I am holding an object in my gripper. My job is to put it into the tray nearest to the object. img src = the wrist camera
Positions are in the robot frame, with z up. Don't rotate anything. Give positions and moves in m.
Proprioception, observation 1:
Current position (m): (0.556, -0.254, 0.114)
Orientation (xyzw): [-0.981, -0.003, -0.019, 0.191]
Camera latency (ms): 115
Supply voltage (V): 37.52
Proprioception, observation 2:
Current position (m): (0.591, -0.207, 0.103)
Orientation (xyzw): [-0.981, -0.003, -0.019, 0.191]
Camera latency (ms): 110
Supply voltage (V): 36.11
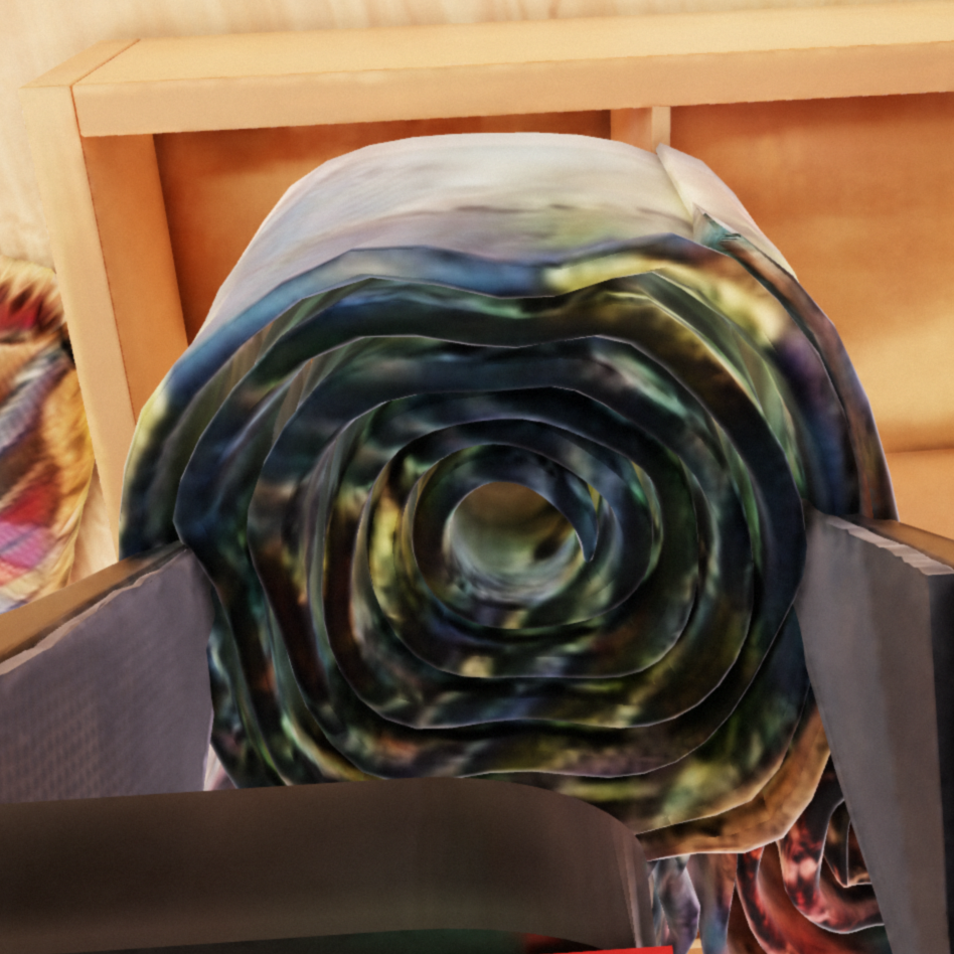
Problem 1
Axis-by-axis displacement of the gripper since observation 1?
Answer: (0.035, 0.047, -0.011)

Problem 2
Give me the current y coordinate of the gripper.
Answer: -0.207 m
